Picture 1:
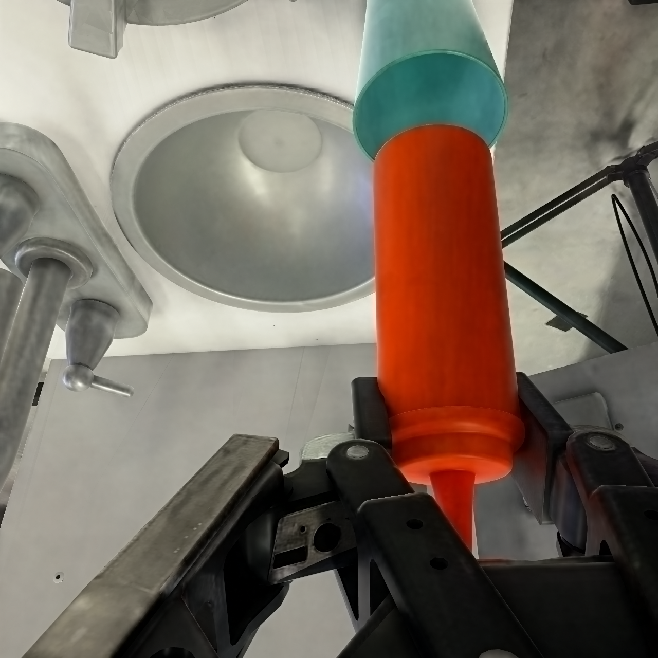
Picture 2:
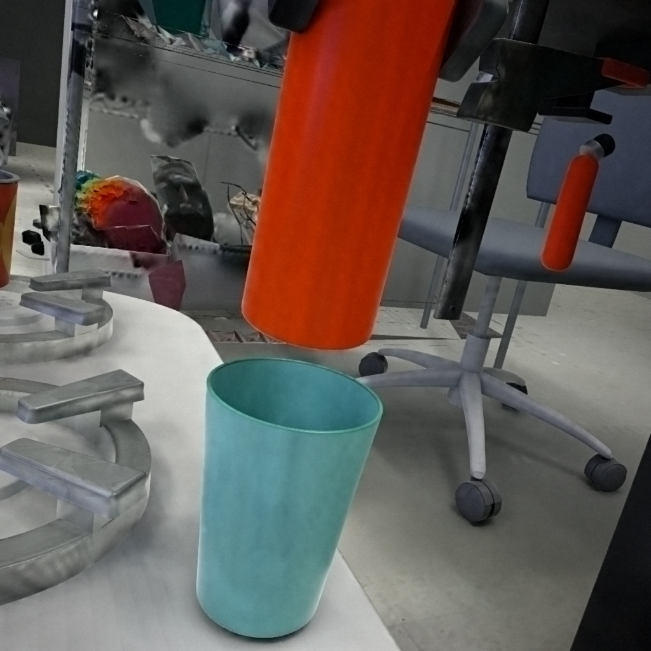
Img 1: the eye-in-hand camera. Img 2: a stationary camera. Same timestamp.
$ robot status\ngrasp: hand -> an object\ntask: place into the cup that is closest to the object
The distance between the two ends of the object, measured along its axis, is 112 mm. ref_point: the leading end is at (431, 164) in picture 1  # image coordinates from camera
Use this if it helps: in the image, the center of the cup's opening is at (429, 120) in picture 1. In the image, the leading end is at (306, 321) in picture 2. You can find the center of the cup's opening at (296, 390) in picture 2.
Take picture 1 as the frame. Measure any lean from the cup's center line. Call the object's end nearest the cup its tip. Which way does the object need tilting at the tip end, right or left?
Left
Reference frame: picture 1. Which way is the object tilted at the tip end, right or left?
Right
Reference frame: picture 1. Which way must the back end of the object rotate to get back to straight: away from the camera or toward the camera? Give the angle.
Toward the camera, 6.2°
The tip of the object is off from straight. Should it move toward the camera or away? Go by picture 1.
away
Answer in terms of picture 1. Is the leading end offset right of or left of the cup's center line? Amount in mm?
Left, 1 mm
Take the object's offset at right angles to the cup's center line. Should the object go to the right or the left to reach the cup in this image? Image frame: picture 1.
The right
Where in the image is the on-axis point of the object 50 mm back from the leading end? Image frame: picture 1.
(441, 311)
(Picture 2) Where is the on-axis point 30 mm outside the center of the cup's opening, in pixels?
(316, 285)
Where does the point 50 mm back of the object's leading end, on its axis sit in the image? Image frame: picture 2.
(348, 128)
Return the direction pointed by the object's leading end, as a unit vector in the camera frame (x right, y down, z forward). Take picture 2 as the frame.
[-0.21, 0.90, 0.38]
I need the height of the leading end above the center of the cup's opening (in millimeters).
20 mm
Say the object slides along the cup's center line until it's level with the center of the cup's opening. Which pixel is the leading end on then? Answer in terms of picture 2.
(293, 390)
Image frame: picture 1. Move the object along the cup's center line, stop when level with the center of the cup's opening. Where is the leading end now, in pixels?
(426, 121)
